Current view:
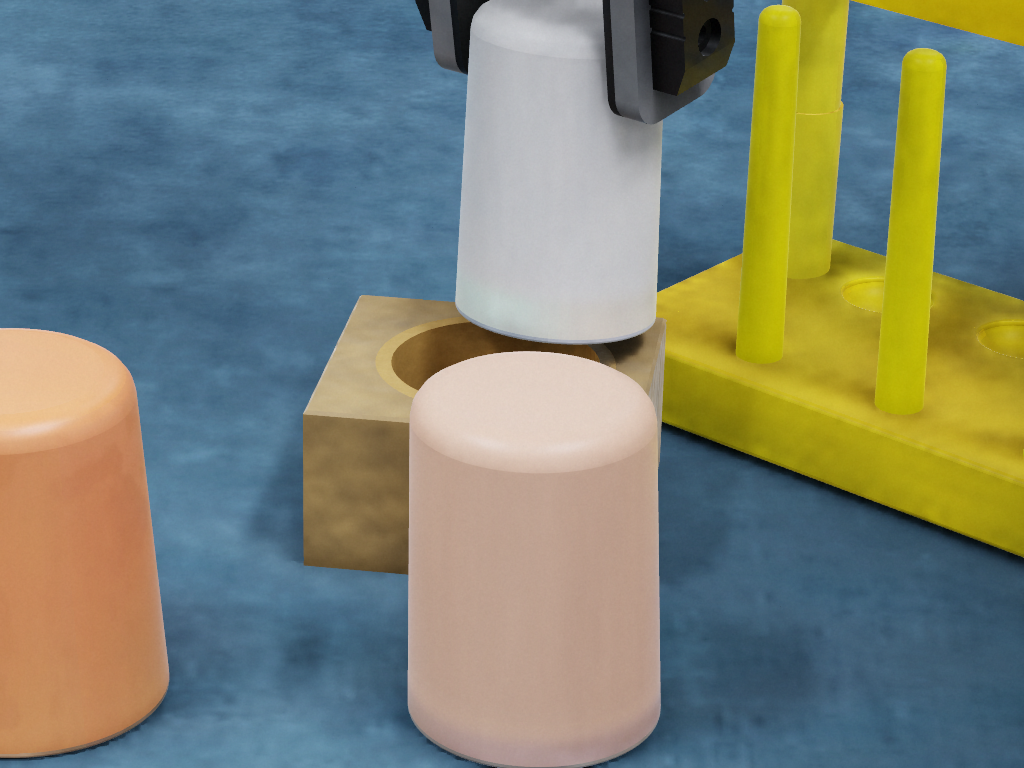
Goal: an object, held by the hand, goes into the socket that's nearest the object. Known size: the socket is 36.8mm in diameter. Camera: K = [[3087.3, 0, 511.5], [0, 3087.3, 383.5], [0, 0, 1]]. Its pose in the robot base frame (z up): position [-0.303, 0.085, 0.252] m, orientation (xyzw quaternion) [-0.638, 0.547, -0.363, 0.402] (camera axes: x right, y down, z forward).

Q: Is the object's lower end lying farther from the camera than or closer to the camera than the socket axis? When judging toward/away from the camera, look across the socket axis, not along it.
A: farther
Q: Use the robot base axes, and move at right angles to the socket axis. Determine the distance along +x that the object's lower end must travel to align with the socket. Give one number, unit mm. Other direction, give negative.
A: -12
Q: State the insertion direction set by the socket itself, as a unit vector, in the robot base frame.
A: [0.00, 0.00, -1.00]
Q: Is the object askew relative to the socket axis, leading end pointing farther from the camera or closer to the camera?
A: closer
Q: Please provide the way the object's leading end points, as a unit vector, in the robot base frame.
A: [-0.08, 0.04, -1.00]
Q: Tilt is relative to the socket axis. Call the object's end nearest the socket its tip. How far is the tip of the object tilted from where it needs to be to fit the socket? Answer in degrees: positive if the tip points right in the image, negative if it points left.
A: -3°
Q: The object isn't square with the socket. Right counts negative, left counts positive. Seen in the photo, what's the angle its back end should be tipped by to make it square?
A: 3°
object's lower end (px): [555, 311]
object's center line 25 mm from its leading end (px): [566, 177]
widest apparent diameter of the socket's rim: 208 px
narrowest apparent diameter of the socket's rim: 84 px
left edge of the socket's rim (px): [391, 359]
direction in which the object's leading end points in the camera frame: [-0.07, 0.94, 0.34]
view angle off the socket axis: 66 deg
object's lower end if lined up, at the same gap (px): [496, 333]
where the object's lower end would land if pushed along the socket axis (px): [554, 339]
